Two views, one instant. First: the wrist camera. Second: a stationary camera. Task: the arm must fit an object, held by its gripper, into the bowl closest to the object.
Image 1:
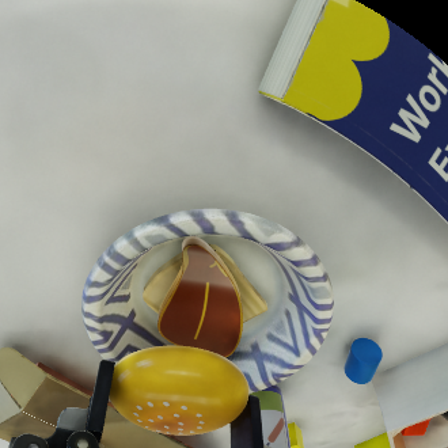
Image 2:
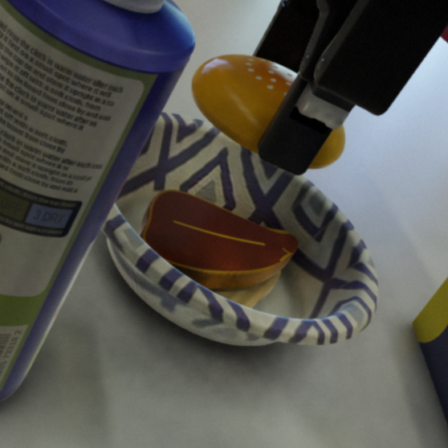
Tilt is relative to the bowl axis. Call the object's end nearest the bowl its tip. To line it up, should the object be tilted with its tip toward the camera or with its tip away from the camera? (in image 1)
Tilt it 3° with its tip away from the camera.

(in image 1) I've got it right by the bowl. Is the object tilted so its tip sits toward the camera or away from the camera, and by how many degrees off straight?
Tip toward the camera, 3°

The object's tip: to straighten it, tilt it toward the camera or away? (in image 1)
Away, by 3°.

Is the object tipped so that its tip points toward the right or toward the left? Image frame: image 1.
Its tip points toward the right.

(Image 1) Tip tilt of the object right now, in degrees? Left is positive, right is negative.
-2°

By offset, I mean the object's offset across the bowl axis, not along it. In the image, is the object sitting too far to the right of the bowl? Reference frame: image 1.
No

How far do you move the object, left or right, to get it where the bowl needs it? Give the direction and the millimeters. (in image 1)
17 mm right
